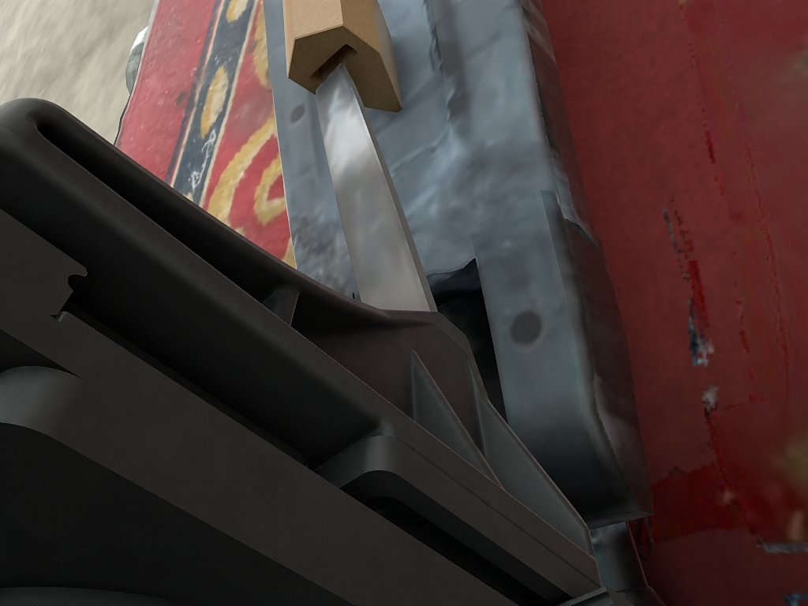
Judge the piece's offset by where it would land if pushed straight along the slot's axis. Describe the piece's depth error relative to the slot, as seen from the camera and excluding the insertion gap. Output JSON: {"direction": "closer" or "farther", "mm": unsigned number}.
{"direction": "farther", "mm": 2.4}

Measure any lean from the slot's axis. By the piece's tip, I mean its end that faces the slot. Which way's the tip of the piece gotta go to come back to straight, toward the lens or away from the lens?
Toward

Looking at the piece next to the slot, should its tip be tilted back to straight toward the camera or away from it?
Its tip should be tilted back toward the camera.

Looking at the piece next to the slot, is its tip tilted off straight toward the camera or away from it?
Its tip is tilted off away from the camera.

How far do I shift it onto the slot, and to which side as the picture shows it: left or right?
1.6 mm to the right

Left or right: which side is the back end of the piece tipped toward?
Right

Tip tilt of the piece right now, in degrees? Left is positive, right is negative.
+6°

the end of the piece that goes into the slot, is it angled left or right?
left
